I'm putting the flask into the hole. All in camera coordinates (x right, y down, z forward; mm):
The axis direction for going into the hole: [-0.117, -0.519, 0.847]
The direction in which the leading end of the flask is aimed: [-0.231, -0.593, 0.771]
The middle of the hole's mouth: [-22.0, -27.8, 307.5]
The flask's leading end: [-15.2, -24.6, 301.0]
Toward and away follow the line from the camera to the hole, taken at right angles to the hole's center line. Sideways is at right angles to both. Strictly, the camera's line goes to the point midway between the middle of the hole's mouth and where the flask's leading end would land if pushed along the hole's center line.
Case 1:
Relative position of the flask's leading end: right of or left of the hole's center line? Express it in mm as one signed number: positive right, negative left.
+6.0

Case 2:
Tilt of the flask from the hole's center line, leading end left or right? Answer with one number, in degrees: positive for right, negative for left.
-6

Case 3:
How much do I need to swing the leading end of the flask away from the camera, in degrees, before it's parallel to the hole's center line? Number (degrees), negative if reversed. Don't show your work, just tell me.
+7
